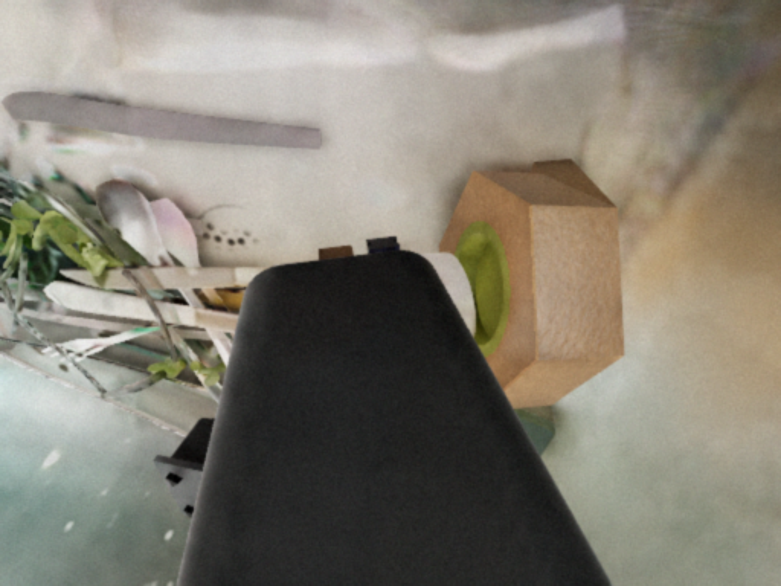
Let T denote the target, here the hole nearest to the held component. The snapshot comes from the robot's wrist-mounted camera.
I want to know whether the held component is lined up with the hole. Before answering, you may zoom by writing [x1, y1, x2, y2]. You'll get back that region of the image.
[370, 200, 610, 440]
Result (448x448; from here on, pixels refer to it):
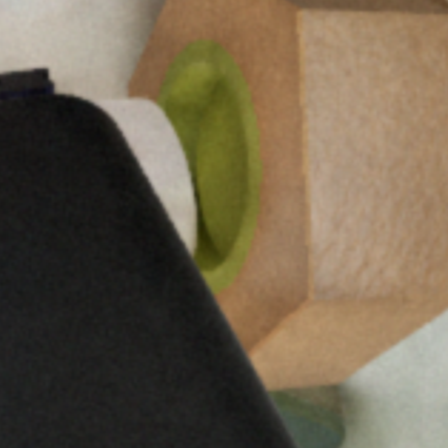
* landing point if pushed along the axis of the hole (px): [193, 186]
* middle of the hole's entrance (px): [197, 167]

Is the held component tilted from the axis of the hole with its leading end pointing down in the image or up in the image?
up

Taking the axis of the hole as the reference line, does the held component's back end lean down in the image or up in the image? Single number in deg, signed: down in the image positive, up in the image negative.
10.1
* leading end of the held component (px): [158, 187]
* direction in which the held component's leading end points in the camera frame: [0.96, -0.19, 0.21]
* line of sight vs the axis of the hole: 65.1 degrees
